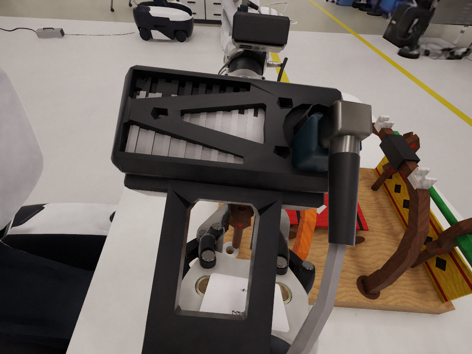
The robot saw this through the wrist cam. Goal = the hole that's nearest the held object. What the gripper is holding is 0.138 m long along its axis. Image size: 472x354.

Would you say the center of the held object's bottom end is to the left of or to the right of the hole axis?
right
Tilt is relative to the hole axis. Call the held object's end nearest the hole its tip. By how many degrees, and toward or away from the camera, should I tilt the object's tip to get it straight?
5 degrees, toward the camera.
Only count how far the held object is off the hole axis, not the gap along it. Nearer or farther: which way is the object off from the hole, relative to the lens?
Farther
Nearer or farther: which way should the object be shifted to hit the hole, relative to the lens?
Nearer
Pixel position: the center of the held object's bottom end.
[235, 245]
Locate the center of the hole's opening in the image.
[230, 250]
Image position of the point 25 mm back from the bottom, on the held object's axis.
[237, 238]
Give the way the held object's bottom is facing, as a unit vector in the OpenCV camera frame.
[-0.06, 0.61, 0.79]
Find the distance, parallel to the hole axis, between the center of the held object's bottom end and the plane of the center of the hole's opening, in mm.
Hard to tell from this far: roughly 0 to 28 mm. A closer look would settle it.
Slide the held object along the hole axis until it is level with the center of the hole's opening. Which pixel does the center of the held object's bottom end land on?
[235, 247]
